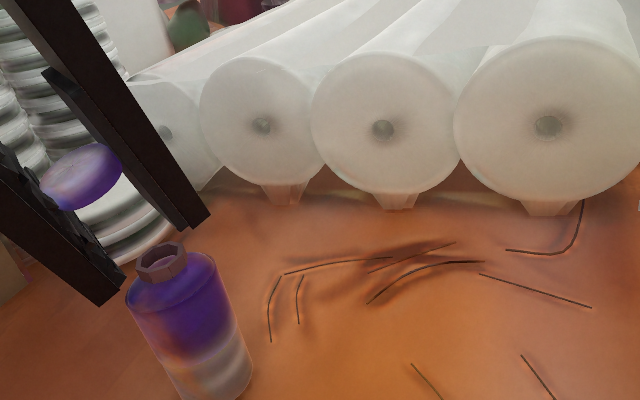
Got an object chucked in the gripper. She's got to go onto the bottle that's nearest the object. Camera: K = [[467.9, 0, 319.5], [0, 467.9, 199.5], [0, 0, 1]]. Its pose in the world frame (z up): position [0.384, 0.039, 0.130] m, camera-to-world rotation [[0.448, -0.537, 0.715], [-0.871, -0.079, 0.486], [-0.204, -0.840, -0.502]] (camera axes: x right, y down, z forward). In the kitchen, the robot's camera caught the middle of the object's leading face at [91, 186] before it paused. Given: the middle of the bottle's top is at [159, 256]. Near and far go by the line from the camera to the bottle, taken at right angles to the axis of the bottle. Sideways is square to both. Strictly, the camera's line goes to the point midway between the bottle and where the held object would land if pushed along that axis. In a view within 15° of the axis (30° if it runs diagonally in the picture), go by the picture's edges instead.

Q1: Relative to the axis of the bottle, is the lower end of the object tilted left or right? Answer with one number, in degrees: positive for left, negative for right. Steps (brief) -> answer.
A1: Lower end at [91, 186]
10 mm back along its center line: [63, 156]
If it were straight, that would be at [72, 150]
The difference has a component of 10.2 px left
At about 4.71 px/mm, that's 10.2 / 4.71 = 2.2 mm
Its back end leans asin(2.2 / 10) = 13° that way, so its lower end points right
=> -13
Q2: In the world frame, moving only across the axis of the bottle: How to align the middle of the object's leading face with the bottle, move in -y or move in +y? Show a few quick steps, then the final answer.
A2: Move right ≈ 7.1 mm, along [0.86, -0.51, 0.00]
Move away from the camera ≈ -4.2 mm, along [0.51, 0.86, 0.00]
y: 7.1 × -0.51 + -4.2 × 0.86 = -7.2 mm
=> -y
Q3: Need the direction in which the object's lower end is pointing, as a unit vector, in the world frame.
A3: [0.26, 0.02, -0.96]
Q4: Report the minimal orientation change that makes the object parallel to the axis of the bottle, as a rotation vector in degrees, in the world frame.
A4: [-1, 15, 0]
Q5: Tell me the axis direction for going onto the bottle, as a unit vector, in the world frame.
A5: [0.00, 0.00, -1.00]
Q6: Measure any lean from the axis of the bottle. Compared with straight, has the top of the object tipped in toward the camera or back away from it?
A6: It has tipped 9 degrees in toward the camera.
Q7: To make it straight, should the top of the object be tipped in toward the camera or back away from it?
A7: It should be tipped 9 degrees back away from the camera.
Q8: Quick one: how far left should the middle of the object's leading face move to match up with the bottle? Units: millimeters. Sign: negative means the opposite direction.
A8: -7.1
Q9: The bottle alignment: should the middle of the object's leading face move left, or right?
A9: Right
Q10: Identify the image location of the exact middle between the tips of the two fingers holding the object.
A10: [135, 234]
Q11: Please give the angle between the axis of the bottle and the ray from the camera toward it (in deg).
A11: 60
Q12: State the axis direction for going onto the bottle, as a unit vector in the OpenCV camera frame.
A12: [0.20, 0.84, 0.50]
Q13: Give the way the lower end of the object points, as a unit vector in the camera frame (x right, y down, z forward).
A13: [0.30, 0.67, 0.68]
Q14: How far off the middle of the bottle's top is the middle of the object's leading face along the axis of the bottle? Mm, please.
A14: 23.8 mm
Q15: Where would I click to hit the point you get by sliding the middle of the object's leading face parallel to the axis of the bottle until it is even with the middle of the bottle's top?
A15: [130, 261]
